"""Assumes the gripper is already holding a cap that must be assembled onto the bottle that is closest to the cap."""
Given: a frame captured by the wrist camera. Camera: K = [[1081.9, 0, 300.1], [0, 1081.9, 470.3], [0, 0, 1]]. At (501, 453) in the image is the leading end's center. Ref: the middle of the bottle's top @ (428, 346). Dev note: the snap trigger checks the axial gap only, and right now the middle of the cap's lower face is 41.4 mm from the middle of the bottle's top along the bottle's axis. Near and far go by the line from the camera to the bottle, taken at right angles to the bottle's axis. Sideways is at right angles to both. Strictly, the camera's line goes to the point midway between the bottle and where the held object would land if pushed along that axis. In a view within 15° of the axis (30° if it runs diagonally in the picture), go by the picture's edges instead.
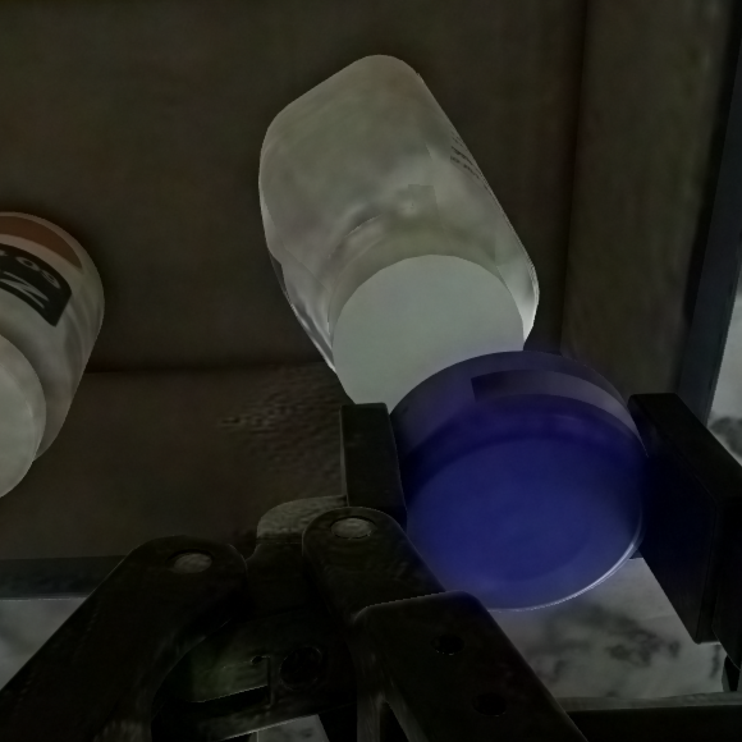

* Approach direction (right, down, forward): [-0.02, -0.48, 0.88]
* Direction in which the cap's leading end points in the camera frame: [-0.01, -0.64, 0.77]
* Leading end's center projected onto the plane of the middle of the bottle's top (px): (461, 352)

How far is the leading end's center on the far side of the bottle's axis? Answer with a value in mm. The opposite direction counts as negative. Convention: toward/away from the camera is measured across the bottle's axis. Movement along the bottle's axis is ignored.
3.4

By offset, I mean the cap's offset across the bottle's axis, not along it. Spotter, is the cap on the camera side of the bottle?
No

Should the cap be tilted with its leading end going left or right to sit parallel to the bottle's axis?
Left

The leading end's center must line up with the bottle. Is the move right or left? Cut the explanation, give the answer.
Left

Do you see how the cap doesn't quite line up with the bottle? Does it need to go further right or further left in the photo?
It needs to go further left.

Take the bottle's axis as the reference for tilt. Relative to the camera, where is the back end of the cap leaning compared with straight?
Away from the camera
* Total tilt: 11°
